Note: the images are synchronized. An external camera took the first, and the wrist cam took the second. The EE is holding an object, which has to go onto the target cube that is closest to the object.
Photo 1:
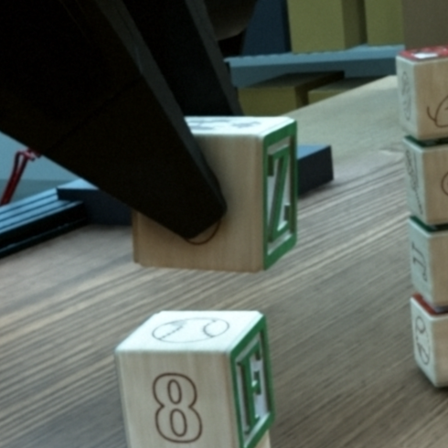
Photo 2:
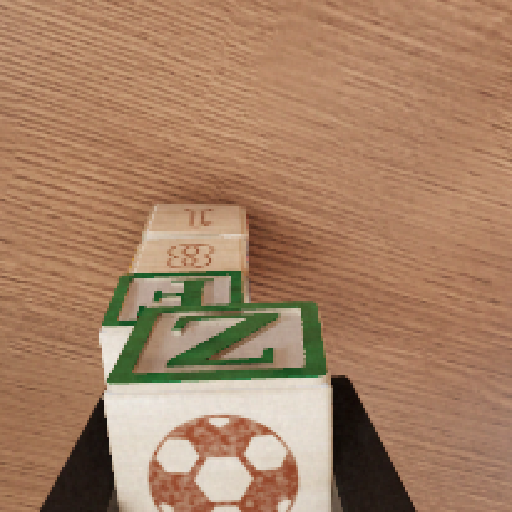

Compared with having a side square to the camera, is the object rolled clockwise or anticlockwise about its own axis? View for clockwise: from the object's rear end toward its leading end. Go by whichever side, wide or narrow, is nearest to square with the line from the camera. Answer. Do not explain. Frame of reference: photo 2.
Anticlockwise

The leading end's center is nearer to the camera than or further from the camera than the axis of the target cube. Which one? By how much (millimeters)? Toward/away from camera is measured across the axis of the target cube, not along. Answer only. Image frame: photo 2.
15.0 mm nearer

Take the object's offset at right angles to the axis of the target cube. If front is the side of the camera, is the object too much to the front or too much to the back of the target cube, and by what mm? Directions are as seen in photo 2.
Too much to the front, 15.0 mm.

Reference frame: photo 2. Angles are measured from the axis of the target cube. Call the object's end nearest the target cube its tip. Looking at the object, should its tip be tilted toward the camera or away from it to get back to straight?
toward

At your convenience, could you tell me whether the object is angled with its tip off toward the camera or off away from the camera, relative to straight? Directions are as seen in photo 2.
Away

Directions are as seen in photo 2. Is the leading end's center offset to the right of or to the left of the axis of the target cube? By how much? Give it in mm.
10.9 mm right

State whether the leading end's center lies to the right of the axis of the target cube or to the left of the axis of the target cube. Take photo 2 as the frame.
Right

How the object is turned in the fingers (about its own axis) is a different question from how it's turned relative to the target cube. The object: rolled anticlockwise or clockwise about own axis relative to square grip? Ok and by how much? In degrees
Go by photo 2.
0.7 degrees clockwise

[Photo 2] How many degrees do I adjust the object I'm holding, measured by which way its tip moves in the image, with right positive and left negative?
-4.4°
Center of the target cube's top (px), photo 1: (190, 328)
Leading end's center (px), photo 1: (217, 255)
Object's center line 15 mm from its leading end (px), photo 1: (216, 190)
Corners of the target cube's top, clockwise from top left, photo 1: (111, 349), (156, 309), (266, 308), (229, 350)
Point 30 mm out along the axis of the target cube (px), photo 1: (175, 210)
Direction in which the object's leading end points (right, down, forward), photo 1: [0.04, 0.96, 0.26]
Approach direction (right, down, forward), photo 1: [0.14, 0.95, 0.29]
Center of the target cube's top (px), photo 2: (177, 388)
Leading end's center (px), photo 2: (236, 382)
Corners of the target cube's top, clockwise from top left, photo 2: (97, 328), (246, 321), (250, 443), (113, 451)
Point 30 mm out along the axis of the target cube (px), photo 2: (167, 480)
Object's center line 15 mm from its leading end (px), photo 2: (230, 426)
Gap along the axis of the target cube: 22.0 mm
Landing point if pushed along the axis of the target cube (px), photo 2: (234, 327)
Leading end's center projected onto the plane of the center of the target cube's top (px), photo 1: (228, 347)

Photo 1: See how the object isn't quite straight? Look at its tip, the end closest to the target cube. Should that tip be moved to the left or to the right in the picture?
Right

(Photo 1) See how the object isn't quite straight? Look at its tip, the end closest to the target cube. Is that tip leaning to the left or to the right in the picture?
Left

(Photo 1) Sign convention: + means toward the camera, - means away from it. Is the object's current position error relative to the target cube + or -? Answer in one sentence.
The error is +.

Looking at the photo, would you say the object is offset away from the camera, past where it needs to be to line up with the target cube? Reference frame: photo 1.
No
